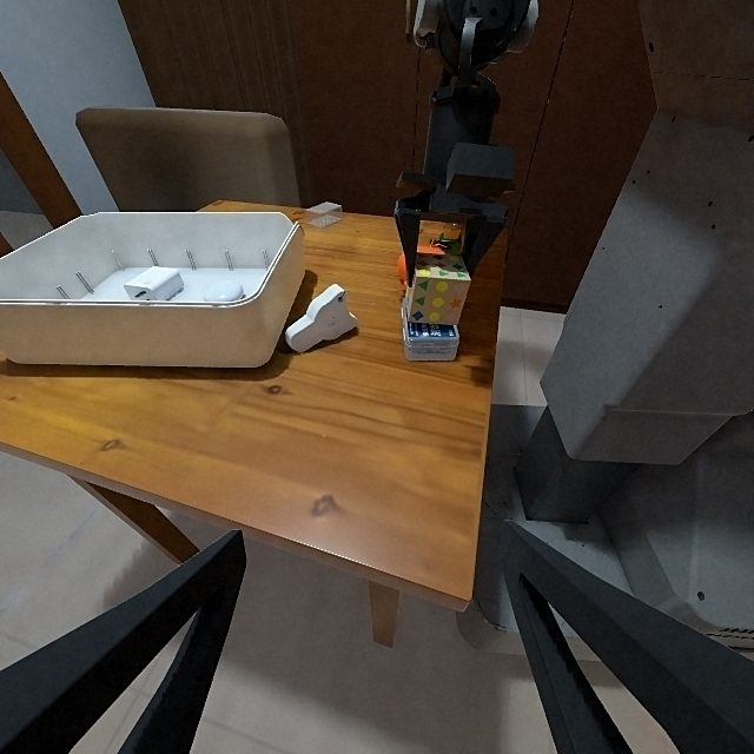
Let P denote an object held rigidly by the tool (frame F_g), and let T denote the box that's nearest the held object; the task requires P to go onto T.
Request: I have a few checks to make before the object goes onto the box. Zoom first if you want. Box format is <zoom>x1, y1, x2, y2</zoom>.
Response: <zoom>390, 250, 520, 380</zoom>
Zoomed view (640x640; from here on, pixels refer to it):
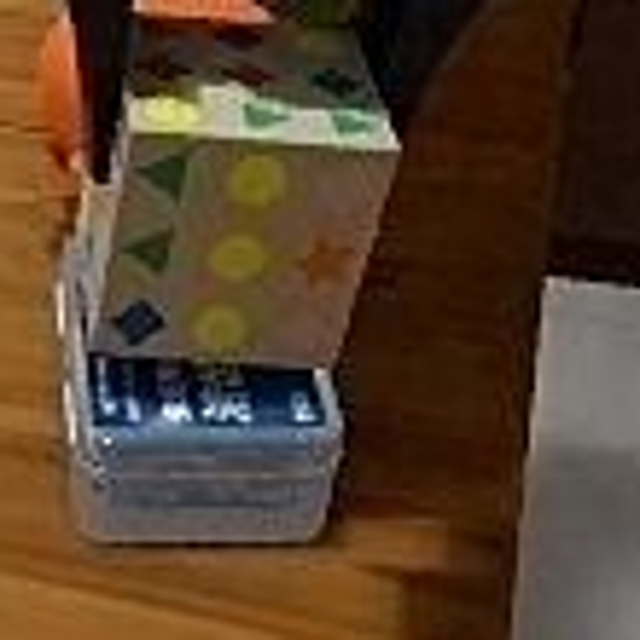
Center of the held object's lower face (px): (199, 294)
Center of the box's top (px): (193, 325)
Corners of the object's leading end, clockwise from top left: (76, 224), (297, 241), (333, 372), (89, 354)
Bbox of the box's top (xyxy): [60, 228, 350, 440]
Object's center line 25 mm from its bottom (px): (220, 200)
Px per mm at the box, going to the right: 4.3
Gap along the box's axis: 8 mm
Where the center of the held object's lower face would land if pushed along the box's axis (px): (195, 324)
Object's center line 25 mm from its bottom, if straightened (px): (210, 199)
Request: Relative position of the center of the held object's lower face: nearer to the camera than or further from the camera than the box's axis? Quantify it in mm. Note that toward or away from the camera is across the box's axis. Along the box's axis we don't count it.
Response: Hard to tell from this view: probably between 8 mm nearer and 3 mm further. I'd look again from closer, or from another side.
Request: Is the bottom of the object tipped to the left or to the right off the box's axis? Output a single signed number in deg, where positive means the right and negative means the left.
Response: -5
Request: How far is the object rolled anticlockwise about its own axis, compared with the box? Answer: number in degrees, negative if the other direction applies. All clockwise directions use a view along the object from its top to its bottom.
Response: 0
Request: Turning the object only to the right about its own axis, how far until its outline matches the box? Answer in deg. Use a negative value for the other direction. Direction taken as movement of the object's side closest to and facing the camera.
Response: 0
